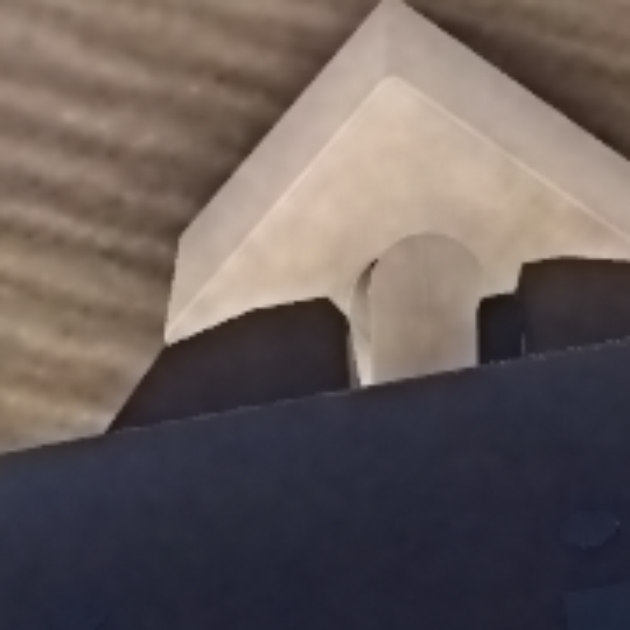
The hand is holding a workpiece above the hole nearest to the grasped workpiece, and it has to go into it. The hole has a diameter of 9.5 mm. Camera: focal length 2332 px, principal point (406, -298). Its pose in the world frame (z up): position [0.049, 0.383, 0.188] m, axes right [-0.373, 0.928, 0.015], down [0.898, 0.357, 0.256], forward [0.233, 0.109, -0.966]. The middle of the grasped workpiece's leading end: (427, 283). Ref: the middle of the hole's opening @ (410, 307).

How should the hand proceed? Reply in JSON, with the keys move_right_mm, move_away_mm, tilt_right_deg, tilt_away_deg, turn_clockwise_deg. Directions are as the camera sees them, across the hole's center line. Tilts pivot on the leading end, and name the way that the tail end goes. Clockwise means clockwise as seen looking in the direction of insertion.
{"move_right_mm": -1.4, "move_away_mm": 7.1, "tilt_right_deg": -1, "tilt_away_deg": 3, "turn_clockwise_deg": 0}
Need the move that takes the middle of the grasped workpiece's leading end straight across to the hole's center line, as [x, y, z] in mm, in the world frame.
[7.1, 1.6, 0.0]
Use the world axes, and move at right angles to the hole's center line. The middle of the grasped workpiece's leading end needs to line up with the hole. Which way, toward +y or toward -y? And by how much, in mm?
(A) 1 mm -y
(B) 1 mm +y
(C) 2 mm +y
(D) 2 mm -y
C
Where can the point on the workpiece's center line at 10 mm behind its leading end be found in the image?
(432, 345)
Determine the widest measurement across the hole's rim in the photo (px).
121 px
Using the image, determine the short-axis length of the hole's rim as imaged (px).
108 px
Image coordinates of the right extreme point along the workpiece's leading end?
(485, 280)
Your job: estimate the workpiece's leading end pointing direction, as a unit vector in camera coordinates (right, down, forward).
[-0.03, -0.20, 0.98]
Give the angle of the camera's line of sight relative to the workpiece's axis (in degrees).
25.7°
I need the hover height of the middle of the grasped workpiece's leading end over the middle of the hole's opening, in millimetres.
9 mm
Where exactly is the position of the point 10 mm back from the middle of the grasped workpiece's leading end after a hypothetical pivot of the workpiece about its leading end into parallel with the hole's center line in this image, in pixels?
(430, 352)
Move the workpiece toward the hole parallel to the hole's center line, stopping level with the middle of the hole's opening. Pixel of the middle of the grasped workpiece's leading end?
(424, 227)
